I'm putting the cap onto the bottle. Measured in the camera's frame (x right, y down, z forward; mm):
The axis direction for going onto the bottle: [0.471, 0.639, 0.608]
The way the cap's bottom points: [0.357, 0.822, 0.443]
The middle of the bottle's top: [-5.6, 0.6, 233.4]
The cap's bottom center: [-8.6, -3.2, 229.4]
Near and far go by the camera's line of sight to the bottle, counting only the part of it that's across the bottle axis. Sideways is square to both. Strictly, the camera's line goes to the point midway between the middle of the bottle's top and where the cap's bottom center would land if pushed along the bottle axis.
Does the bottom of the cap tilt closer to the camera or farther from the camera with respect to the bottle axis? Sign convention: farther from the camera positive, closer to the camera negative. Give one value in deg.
-10

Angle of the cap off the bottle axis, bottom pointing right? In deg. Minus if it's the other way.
-12

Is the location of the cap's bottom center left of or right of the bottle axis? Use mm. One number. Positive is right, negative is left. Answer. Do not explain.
0

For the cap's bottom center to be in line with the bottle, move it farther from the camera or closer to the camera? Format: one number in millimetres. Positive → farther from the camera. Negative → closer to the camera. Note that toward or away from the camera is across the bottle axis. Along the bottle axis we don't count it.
0
